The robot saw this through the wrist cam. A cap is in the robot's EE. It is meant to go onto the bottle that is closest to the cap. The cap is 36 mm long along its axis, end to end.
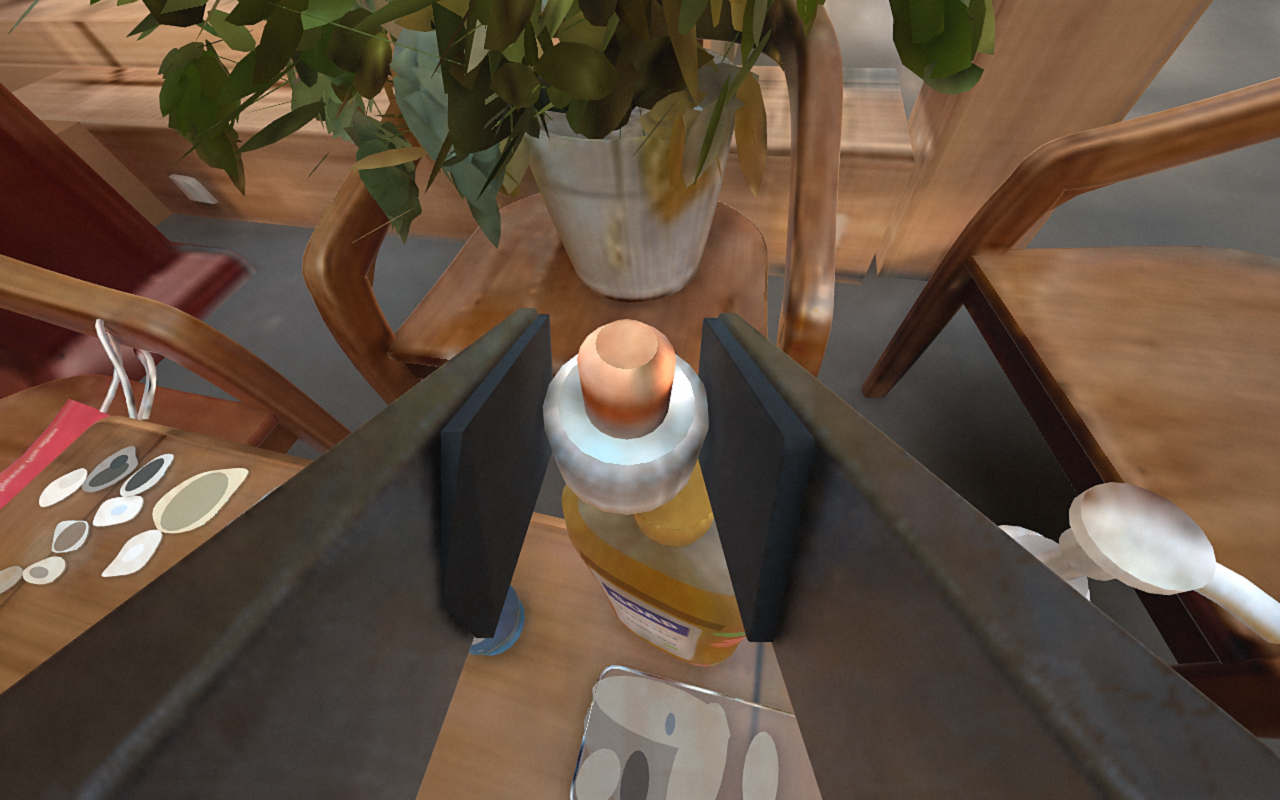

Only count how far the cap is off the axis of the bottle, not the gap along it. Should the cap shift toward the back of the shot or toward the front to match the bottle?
Toward the back

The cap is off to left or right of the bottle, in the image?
Left

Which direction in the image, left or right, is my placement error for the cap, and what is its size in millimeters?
Left, 10.6 mm

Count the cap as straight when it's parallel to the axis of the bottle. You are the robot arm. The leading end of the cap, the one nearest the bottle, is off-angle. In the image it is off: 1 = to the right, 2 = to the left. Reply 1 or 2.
2

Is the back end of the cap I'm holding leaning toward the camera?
Yes.
